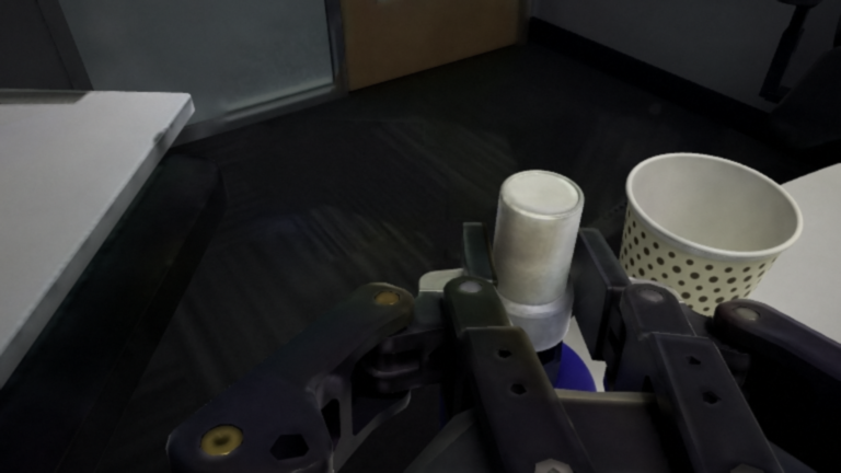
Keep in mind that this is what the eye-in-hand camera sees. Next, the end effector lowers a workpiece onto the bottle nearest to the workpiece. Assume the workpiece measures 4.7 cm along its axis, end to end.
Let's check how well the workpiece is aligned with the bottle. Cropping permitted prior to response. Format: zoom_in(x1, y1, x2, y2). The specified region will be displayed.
zoom_in(310, 100, 630, 420)
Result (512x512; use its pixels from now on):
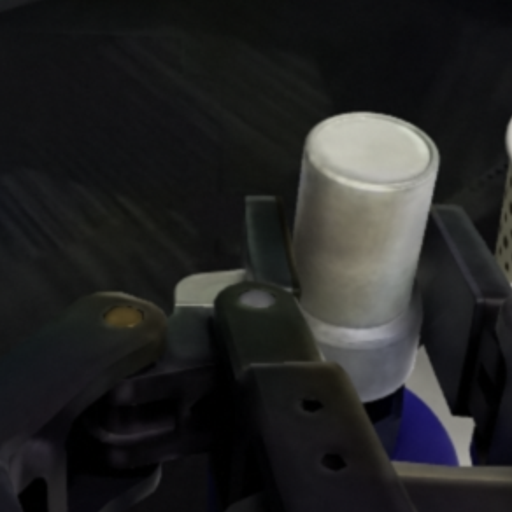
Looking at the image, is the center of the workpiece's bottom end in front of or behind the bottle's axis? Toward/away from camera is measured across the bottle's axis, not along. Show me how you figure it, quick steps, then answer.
Lower end at x=338, y=345, bottle at x=344, y=387
Gap along the axis ≈ 3.2 mm
Pushed straight on, it lands at x=336, y=356
Its miss has a component of 28.6 px away from the viewer
Scale that way ≈ 3.91 px/mm
Offset = 28.6 / 3.91 = 7.3 mm
=> behind
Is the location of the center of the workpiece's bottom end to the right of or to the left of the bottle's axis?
left
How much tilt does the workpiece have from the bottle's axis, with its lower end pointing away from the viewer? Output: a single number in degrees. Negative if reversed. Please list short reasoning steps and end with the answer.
Lower end at x=338, y=345
30 mm back along its center line: x=358, y=227
If it were straight, that would be at x=355, y=226
The difference has a component of 0.0 px toward the viewer
At about 3.67 px/mm, that's 0.0 / 3.67 = 0.0 mm
Its top leans asin(0.0 / 30) = 0° that way
=> 0
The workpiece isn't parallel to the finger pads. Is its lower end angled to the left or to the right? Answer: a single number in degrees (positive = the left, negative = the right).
-1
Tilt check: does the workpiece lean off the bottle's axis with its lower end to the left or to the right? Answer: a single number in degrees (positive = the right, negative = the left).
-1
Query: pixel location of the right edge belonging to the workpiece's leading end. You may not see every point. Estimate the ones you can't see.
x=414, y=360
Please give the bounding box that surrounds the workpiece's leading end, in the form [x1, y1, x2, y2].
[263, 293, 414, 404]
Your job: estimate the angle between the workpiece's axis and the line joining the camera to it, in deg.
43
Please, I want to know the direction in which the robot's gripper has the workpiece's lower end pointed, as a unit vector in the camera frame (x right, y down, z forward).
[-0.01, 0.77, 0.64]
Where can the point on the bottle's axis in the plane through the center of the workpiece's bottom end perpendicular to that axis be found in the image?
x=346, y=376
